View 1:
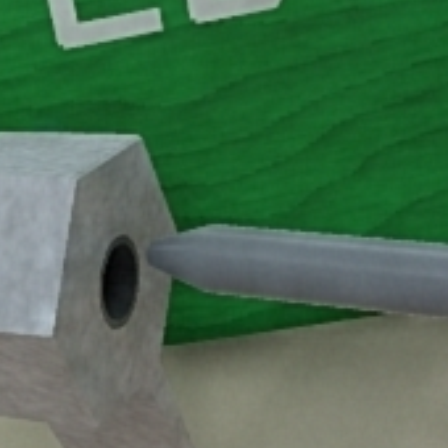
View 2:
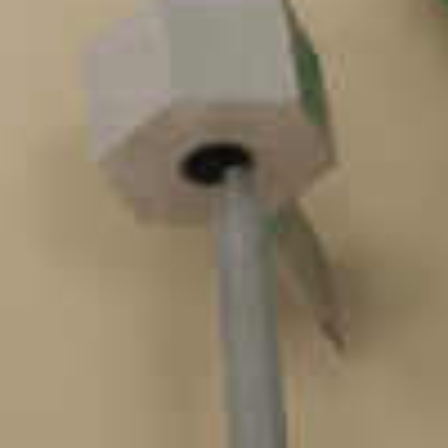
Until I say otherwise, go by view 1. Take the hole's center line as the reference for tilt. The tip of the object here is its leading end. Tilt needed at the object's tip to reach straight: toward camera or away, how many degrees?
Toward, 3°
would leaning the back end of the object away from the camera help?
yes
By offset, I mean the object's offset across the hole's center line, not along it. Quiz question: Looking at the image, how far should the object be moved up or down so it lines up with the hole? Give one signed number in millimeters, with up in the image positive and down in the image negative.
-2.9 mm
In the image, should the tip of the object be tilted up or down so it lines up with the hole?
down
